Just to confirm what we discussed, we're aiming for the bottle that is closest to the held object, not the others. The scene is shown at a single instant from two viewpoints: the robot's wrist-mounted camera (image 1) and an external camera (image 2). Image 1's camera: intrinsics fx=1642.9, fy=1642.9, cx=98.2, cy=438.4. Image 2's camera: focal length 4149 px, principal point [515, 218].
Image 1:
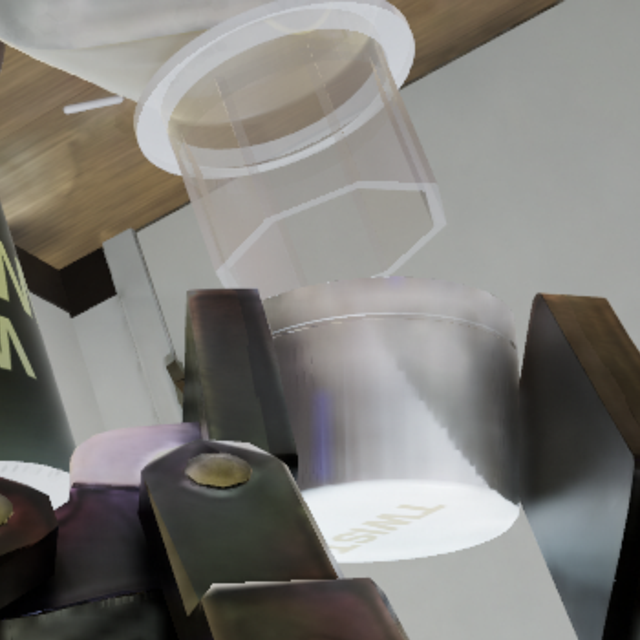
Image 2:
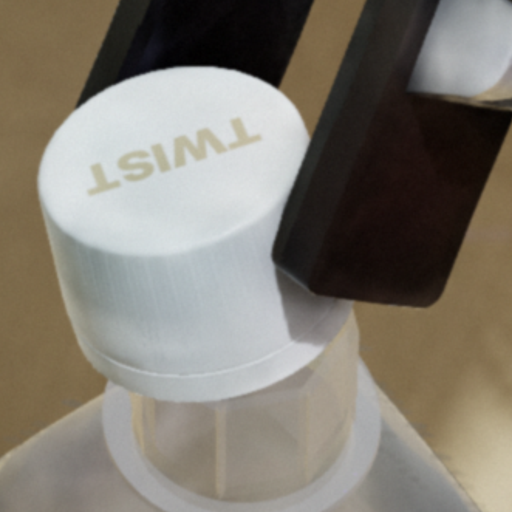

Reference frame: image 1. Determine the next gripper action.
Tilt the held object's back end 15° to the right, pivoting on its leading end. Shift the held object 4.8 mm toward the viewer. Then slide it straight on.
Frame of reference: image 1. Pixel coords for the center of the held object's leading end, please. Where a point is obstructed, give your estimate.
[364, 337]
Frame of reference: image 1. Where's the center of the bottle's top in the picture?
[333, 247]
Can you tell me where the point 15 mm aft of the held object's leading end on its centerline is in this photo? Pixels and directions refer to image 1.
[373, 467]
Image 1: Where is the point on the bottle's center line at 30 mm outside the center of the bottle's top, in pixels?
[428, 496]
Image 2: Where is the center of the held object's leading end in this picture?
[215, 295]
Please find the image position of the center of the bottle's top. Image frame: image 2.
[241, 315]
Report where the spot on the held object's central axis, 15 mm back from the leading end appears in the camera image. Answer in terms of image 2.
[186, 199]
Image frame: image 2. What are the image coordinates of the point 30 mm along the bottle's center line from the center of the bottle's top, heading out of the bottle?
[242, 154]
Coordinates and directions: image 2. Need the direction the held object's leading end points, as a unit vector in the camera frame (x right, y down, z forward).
[0.16, 0.71, 0.69]
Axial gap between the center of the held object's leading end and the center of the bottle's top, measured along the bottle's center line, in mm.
9.2 mm
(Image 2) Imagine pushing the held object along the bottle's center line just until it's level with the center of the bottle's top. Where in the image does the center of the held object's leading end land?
[215, 343]
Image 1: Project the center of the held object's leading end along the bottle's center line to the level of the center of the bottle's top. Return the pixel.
[337, 266]
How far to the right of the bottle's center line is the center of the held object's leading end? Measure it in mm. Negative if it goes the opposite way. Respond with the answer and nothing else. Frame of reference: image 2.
-3.0
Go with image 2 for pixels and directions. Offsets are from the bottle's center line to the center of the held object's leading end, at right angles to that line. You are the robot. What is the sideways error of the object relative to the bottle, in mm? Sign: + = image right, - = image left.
-3.0 mm
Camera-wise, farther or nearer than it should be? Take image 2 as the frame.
Nearer
